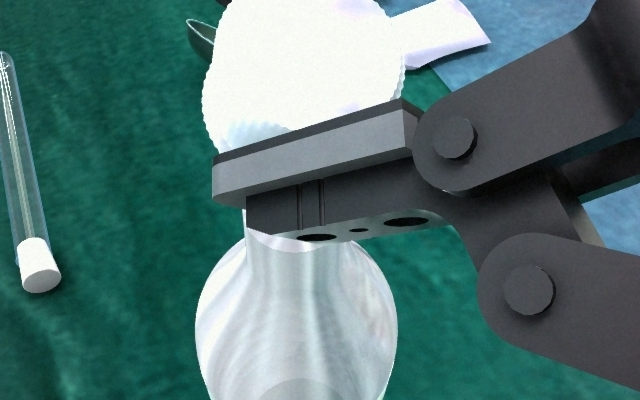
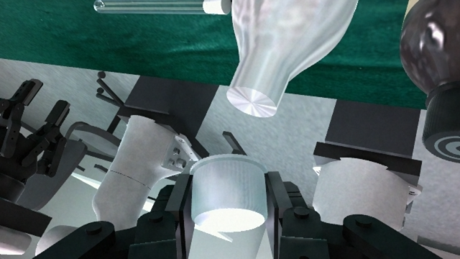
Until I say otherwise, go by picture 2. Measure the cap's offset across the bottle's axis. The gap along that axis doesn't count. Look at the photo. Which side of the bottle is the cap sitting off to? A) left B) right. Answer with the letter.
B

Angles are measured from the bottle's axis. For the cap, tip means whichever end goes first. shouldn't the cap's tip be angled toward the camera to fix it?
yes

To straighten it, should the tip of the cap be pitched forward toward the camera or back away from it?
The tip should be pitched forward toward the camera.

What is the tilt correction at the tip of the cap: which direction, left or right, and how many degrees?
Right, 20°

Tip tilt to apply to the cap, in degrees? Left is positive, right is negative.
-20°
